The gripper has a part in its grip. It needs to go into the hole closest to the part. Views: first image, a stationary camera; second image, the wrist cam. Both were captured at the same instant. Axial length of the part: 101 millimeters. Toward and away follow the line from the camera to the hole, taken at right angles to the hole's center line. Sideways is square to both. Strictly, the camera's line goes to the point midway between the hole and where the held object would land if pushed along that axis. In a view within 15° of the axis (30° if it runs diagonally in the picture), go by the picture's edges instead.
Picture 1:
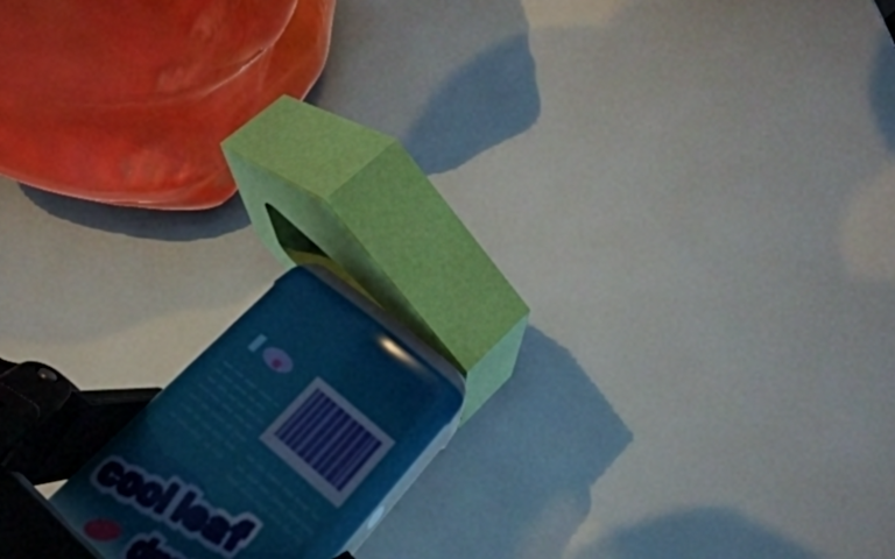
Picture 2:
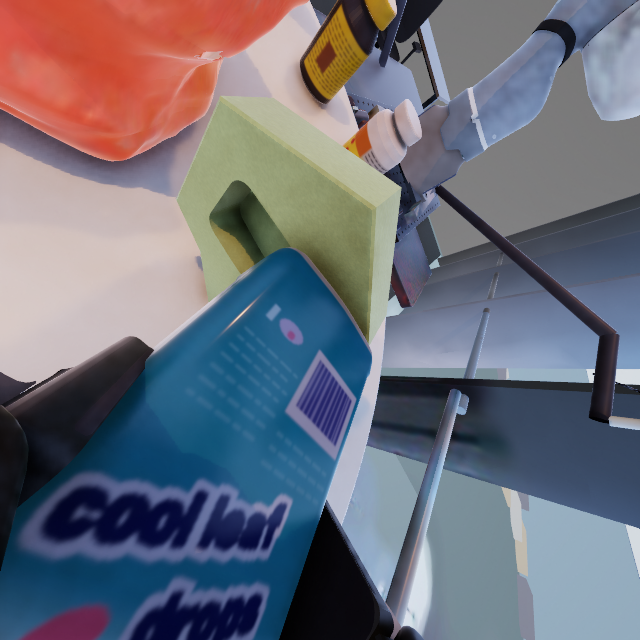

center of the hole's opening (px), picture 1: (344, 293)
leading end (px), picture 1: (388, 335)
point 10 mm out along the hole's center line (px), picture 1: (319, 316)
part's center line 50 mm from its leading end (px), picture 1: (255, 477)
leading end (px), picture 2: (315, 311)
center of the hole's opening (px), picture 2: (267, 271)
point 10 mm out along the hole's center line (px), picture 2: (252, 282)
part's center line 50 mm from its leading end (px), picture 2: (239, 425)
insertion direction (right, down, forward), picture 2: [0.51, -0.59, 0.62]
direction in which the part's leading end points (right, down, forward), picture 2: [0.41, -0.65, 0.64]
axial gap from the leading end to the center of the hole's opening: 3.7 mm
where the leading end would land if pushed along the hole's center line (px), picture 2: (320, 306)
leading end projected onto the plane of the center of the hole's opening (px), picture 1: (398, 326)
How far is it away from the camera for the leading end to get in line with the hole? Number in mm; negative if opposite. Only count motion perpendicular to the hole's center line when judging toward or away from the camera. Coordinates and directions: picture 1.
23.2
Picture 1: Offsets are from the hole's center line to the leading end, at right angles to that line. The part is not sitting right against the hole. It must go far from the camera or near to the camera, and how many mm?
Far from the camera, by 23.2 mm.
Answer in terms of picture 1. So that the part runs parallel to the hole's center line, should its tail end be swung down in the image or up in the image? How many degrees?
up, 4 deg
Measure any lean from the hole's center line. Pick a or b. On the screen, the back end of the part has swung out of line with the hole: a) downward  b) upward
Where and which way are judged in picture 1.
a
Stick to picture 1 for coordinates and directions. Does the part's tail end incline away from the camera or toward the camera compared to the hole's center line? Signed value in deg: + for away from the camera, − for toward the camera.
-6
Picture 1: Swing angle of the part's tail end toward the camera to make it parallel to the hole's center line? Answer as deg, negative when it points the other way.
-6
